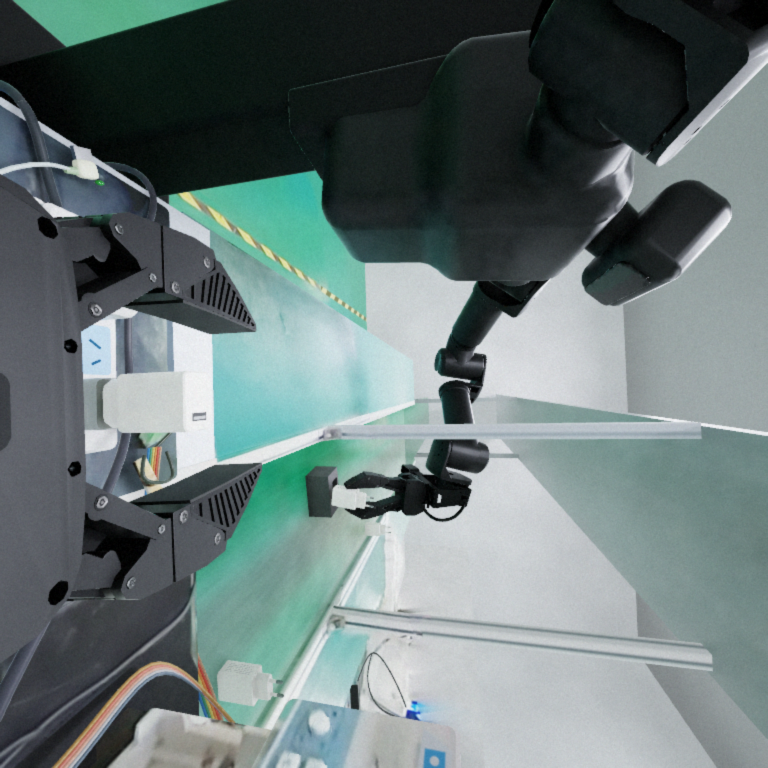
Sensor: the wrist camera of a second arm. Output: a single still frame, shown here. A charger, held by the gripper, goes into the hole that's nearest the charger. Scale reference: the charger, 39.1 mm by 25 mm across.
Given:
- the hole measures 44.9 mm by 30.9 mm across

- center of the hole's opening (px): [335, 488]
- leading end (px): [333, 494]
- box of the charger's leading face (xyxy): [331, 484, 336, 505]
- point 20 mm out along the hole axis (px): [343, 488]
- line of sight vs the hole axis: 70 degrees
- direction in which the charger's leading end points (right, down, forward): [-0.97, -0.11, 0.22]
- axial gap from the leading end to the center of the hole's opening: 8.2 mm
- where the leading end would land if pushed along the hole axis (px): [330, 494]
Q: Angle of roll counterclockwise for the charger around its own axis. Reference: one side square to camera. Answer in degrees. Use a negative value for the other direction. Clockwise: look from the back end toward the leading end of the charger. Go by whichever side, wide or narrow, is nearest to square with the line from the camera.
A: +25
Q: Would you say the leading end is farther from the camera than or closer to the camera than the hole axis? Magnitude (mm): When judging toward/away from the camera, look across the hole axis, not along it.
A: Unclear from this view: probably between 40.0 mm closer and 12.0 mm closer. A closer look or another angle would help.
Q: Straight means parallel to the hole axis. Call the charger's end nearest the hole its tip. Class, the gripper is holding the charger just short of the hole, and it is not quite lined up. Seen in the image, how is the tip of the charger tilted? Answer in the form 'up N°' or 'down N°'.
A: up 8°
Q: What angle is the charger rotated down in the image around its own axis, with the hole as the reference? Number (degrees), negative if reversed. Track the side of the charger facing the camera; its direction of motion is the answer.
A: -4
